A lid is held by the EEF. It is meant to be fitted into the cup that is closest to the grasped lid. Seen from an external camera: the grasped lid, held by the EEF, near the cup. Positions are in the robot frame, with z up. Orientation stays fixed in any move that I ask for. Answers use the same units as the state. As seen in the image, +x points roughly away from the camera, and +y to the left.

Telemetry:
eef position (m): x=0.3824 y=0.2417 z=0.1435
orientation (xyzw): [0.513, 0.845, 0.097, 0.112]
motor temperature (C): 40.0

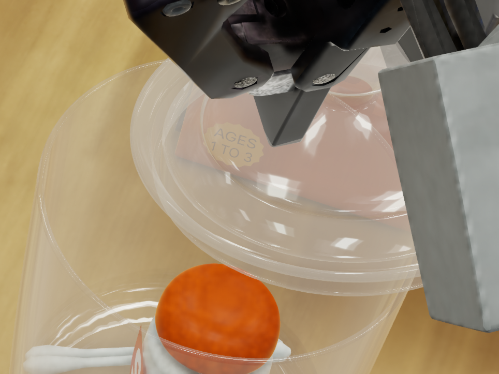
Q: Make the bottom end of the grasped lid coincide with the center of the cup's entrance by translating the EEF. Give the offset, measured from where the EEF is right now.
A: x=-0.0036 y=0.0212 z=-0.0145
